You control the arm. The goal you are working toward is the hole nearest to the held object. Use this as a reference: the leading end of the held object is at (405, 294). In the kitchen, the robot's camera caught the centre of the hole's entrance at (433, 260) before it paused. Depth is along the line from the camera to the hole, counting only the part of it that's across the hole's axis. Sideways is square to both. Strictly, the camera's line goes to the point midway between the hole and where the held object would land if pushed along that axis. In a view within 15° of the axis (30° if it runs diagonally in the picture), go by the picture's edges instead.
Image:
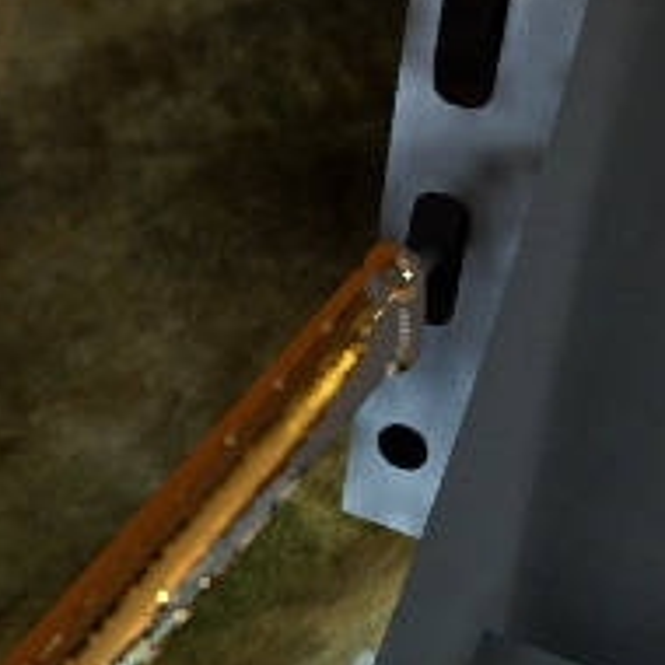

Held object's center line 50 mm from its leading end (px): (181, 556)
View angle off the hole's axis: 31°
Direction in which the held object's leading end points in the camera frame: [0.43, -0.55, 0.72]
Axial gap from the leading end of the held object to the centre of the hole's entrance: 12.5 mm
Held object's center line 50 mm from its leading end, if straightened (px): (223, 504)
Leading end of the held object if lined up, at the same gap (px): (403, 295)
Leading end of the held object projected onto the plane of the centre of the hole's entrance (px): (435, 260)

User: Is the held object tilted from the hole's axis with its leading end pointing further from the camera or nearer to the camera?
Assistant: Nearer

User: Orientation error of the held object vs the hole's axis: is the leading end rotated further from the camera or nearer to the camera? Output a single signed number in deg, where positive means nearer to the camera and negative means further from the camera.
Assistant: 14

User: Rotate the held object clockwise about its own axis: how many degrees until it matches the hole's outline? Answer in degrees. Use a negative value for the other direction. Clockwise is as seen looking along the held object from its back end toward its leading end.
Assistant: 2

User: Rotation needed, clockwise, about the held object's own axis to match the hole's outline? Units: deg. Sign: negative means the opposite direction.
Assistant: 2
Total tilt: 14°
